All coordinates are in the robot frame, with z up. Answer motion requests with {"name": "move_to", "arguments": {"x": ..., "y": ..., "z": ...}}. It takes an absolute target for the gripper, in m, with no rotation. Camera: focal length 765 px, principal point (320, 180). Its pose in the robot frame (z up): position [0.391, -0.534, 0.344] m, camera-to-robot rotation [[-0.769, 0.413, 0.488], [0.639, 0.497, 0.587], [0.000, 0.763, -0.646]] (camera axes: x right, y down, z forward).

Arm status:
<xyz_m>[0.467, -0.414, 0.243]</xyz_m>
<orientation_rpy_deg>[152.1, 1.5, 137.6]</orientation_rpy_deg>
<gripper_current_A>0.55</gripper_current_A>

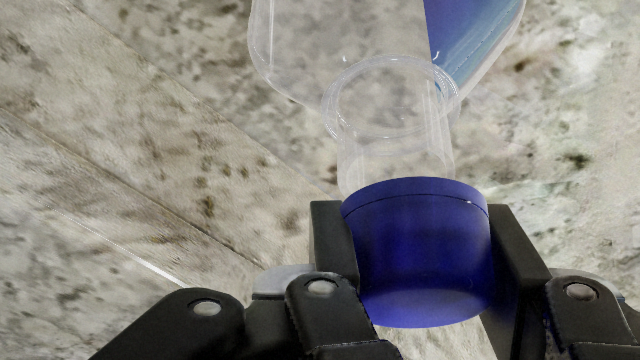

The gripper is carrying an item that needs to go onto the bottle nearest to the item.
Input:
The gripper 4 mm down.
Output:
{"name": "move_to", "arguments": {"x": 0.467, "y": -0.414, "z": 0.239}}

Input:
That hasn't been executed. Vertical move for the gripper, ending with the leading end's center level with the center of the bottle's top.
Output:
{"name": "move_to", "arguments": {"x": 0.467, "y": -0.414, "z": 0.237}}

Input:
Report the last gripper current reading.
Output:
0.55 A
